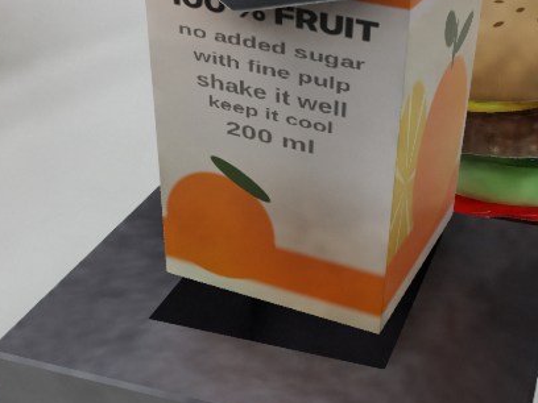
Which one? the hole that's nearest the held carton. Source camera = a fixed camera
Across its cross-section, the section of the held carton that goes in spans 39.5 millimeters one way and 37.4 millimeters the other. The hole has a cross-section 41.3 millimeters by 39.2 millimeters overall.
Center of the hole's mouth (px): (306, 273)
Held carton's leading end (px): (318, 241)
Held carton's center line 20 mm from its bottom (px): (324, 136)
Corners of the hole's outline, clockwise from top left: (247, 200), (442, 234), (385, 370), (148, 318)
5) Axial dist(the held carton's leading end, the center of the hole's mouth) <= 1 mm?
No
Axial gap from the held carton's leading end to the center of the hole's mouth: 4.5 mm
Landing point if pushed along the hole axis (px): (318, 263)
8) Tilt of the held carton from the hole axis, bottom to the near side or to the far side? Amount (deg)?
0.7° to the far side
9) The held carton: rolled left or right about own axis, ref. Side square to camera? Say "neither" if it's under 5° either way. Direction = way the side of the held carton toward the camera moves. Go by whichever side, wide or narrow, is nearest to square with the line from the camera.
Left
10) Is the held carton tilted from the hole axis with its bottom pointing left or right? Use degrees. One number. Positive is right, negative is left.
-2.2
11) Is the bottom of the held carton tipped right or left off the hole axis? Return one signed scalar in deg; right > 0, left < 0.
-2.2
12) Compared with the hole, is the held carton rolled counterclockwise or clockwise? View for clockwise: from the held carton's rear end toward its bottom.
Clockwise
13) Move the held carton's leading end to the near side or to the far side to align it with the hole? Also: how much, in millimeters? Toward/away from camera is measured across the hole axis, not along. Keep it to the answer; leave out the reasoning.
3.2 mm to the near side
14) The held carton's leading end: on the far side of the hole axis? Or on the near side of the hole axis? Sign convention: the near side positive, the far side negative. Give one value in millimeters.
-3.2
